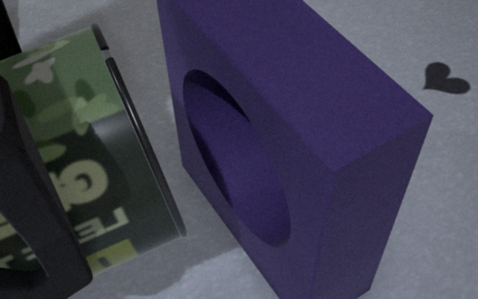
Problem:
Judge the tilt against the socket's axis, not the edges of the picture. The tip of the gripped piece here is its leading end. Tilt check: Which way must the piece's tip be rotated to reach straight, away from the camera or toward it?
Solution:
The tip must be rotated 11° away from the camera.

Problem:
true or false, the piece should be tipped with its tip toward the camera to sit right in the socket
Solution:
false

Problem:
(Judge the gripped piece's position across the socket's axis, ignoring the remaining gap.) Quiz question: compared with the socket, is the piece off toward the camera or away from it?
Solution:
Toward it

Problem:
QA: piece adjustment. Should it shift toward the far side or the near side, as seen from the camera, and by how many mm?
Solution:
Far side, 24.0 mm

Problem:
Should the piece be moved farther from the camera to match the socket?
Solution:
Yes

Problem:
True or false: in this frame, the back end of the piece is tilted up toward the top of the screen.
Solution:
True

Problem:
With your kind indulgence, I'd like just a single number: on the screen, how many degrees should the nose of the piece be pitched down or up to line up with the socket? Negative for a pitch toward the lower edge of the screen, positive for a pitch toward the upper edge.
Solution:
+4°

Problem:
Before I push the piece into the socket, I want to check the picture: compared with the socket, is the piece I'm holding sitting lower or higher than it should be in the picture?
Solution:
higher

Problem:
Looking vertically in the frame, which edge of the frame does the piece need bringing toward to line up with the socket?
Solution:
The bottom edge

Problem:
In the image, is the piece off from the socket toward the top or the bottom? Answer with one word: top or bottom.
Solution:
top
